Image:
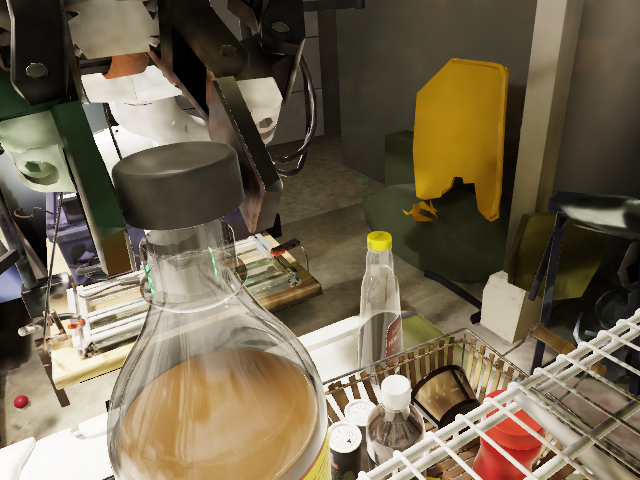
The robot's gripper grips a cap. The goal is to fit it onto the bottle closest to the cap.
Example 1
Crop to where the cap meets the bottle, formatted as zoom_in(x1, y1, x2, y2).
zoom_in(70, 80, 300, 310)
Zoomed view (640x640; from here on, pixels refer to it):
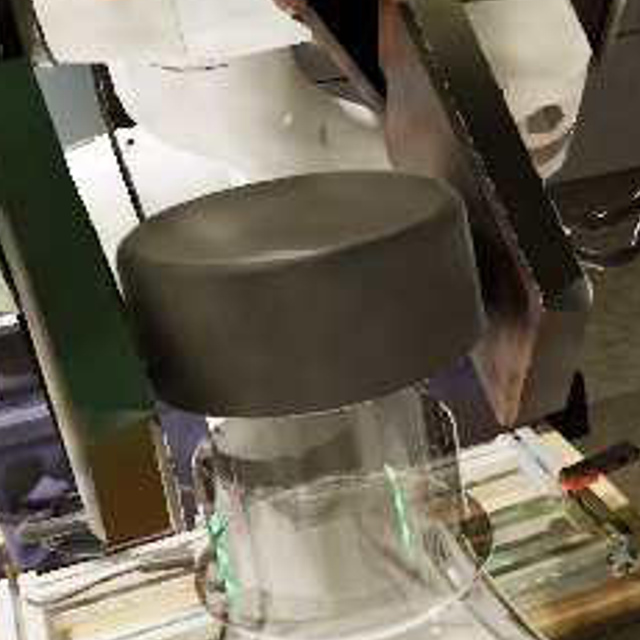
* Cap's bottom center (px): x=321, y=348
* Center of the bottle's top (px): x=321, y=429
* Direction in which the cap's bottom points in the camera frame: [0.08, 0.89, 0.45]
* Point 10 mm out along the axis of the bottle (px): x=301, y=332
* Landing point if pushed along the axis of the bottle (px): x=339, y=438
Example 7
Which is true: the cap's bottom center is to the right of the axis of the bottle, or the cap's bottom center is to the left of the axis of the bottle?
Right
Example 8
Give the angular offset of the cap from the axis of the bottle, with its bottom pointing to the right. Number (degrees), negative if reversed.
1
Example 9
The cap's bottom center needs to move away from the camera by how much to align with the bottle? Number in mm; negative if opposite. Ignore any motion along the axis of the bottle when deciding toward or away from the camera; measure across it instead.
3
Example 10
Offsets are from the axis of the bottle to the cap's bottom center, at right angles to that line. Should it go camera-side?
No.
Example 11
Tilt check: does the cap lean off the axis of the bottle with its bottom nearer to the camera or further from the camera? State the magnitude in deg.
0 deg
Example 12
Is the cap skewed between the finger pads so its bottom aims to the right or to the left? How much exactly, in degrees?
0 deg
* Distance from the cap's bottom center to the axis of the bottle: 3 mm
